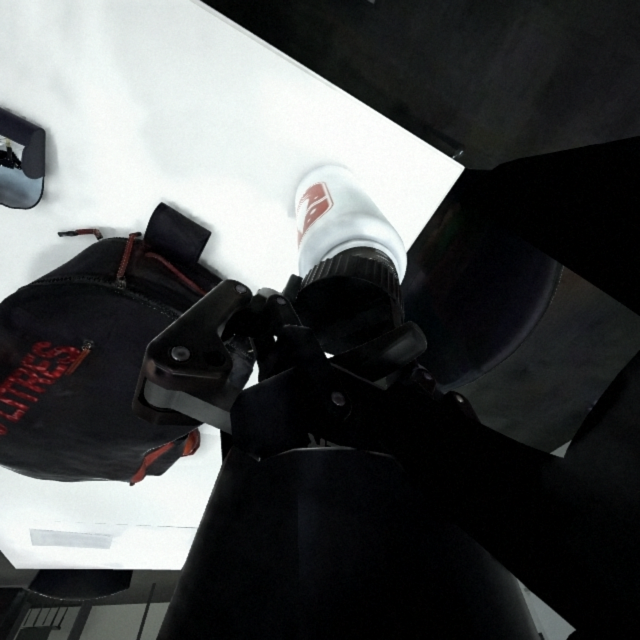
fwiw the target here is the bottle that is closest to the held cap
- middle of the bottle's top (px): [361, 293]
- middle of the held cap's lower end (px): [350, 299]
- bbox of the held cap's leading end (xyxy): [301, 254, 402, 334]
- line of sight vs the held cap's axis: 39 degrees
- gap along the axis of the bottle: 15.7 mm
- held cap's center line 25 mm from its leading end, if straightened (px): [356, 322]
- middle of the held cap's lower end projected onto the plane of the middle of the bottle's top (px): [346, 287]
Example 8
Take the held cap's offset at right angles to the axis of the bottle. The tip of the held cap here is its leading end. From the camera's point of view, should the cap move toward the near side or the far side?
Toward the far side.
